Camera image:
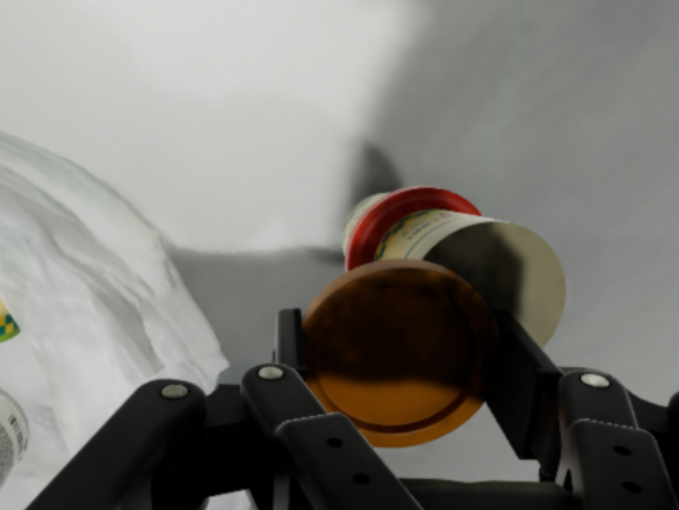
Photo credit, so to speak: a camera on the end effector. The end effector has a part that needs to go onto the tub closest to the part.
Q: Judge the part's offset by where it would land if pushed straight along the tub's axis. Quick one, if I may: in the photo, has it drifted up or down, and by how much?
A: Down, 11.0 mm
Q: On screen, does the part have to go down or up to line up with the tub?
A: Up
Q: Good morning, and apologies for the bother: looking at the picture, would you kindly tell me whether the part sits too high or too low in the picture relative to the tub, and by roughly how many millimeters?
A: Too low, by 11.0 mm
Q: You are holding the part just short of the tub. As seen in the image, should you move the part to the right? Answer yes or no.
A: Yes
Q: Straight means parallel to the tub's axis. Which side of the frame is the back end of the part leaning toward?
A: Left
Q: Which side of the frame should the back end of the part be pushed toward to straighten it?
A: Right
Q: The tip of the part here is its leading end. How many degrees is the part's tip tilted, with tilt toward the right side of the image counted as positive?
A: 3.9°
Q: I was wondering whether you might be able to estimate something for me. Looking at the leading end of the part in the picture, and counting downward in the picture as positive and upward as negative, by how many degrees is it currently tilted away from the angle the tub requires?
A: -7.7°
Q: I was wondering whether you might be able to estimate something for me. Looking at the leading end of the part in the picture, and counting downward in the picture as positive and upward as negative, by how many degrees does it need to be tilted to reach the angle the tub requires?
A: +7.7°
